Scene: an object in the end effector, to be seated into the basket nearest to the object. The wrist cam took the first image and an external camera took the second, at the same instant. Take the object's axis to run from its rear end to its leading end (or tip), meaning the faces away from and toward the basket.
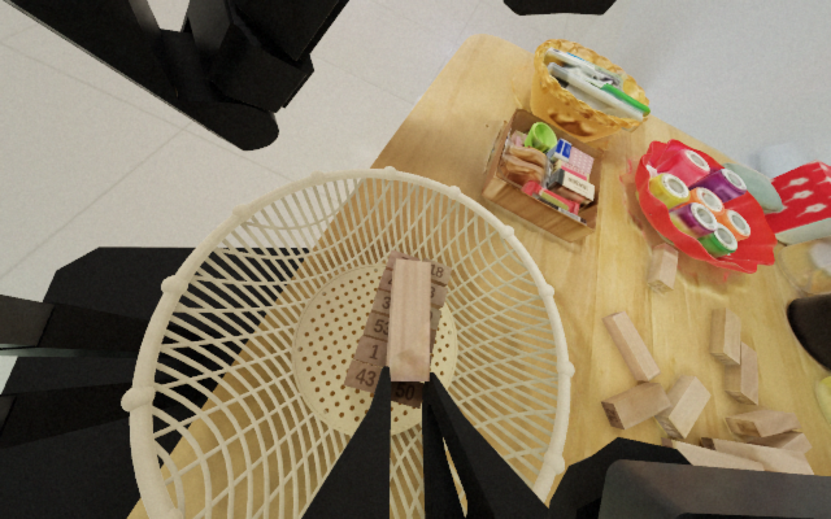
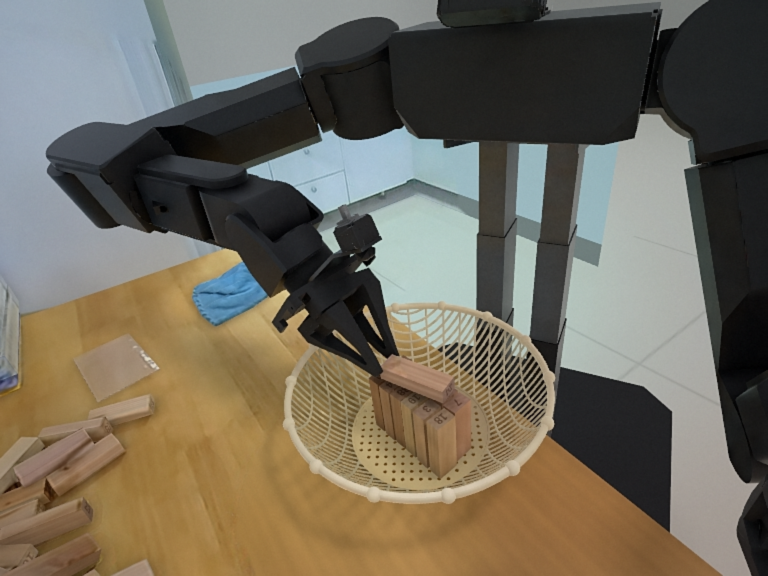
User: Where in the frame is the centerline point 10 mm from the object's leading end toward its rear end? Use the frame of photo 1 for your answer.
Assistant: [410, 316]
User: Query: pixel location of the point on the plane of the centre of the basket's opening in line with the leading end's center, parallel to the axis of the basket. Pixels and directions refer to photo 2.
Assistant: [417, 385]
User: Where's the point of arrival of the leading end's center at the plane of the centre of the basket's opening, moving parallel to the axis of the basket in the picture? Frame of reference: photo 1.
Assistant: [406, 319]
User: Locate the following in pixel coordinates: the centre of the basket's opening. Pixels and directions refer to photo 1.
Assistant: [392, 331]
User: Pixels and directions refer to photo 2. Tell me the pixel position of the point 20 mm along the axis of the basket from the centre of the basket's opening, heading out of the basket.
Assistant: [413, 361]
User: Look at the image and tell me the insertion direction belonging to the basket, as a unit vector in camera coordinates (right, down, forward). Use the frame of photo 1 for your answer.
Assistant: [-0.22, 0.37, 0.90]
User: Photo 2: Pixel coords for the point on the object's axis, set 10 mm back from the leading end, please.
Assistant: [416, 374]
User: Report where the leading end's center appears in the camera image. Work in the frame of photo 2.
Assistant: [417, 383]
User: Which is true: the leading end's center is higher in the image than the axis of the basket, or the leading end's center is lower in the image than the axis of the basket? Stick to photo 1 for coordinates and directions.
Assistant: Higher
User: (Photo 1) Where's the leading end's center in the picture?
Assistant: [406, 318]
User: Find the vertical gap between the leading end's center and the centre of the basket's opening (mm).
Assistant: 3.0 mm
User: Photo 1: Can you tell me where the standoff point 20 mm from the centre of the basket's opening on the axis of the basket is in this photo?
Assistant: [397, 327]
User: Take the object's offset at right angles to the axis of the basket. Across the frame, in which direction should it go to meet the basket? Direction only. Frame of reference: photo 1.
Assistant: left
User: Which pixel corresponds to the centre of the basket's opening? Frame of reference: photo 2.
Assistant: [415, 377]
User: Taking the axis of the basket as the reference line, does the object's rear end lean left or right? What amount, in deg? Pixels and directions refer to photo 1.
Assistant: 0°
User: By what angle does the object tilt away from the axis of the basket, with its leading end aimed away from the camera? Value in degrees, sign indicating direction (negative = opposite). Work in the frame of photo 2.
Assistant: -1
